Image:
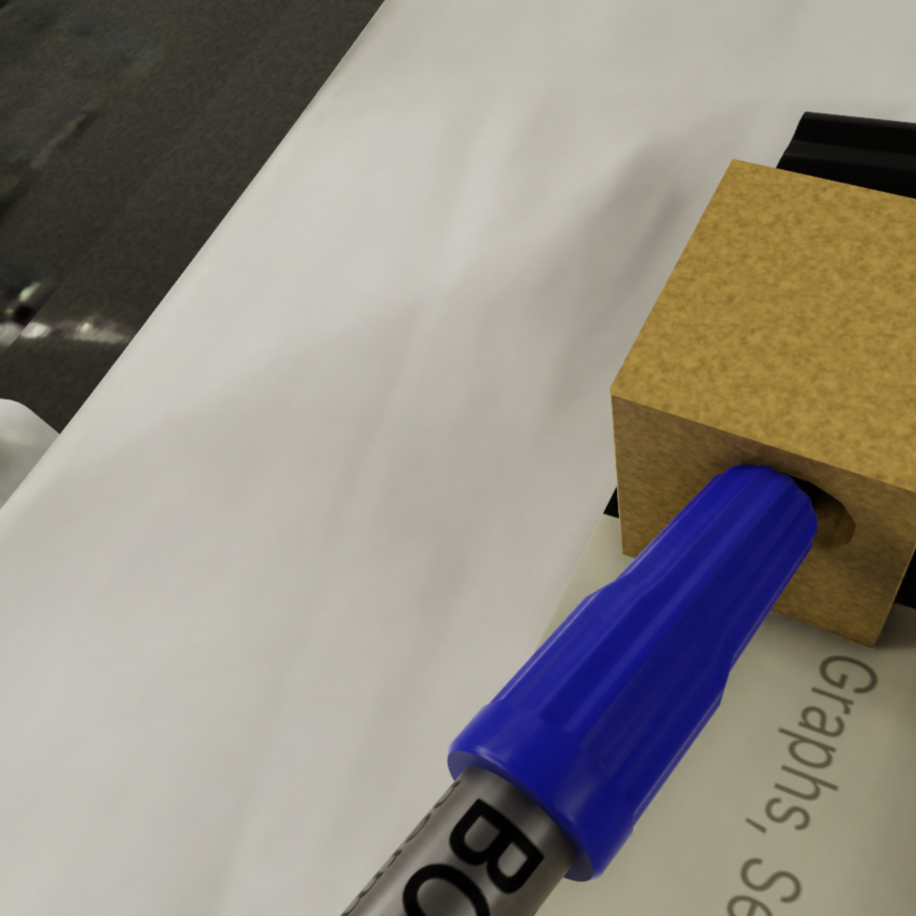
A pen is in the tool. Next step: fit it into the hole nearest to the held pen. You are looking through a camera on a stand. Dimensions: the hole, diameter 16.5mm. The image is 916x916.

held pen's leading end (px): [770, 501]
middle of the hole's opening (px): [785, 510]
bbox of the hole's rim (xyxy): [720, 469, 855, 549]
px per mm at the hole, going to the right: 8.6
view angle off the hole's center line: 61°
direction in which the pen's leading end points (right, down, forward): [0.65, -0.63, 0.43]
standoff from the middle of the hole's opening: 1.6 mm
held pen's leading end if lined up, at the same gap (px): [780, 520]
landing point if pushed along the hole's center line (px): [775, 491]
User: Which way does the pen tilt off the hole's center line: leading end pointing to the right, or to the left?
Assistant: right
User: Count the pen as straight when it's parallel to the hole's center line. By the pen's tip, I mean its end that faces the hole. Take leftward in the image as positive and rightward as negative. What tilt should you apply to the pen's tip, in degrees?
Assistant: 11°
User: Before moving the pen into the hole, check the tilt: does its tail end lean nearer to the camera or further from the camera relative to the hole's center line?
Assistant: nearer
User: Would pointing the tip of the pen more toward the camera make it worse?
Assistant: No
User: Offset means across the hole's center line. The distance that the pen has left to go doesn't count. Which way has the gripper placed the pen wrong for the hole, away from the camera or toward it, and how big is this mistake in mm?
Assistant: Toward the camera, 3.5 mm.
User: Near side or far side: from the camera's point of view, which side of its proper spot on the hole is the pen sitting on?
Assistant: Near side
